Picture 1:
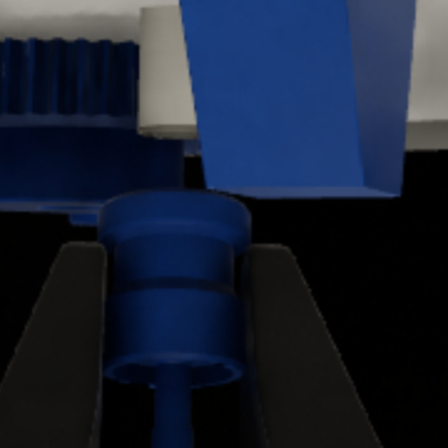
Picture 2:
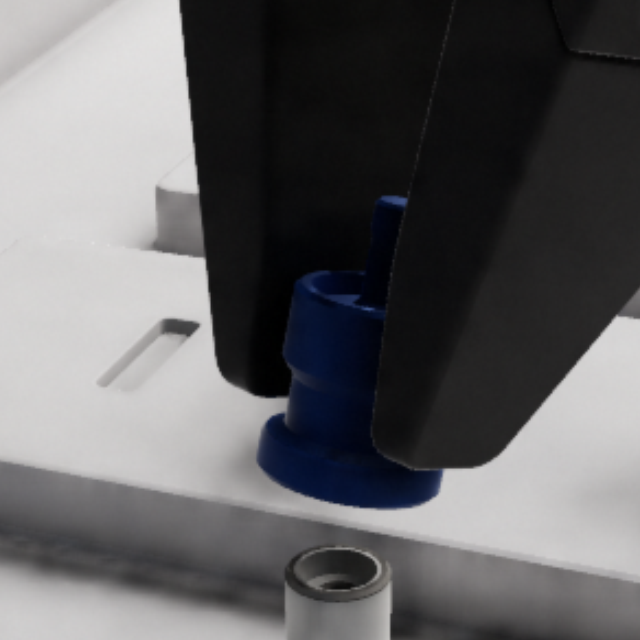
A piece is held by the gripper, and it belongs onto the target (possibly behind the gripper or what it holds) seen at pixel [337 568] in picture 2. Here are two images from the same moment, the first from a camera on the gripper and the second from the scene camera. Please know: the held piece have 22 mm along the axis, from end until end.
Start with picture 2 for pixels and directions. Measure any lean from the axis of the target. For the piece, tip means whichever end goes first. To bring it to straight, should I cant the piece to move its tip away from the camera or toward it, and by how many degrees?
Tip away from the camera, 11°

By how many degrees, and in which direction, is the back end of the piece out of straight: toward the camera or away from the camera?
11°, away from the camera

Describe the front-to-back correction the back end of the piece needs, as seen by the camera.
Leaning toward the camera

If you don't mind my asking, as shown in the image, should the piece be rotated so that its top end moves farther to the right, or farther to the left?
Its top end should move 11° farther to the left.

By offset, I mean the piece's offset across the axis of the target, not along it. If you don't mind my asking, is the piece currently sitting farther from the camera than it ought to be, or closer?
farther

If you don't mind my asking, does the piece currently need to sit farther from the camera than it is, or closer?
closer

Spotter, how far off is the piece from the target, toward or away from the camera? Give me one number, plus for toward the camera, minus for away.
-1.5 mm

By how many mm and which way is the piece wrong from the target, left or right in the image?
0.7 mm right

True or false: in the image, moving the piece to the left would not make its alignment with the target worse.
True

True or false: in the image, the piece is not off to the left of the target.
True
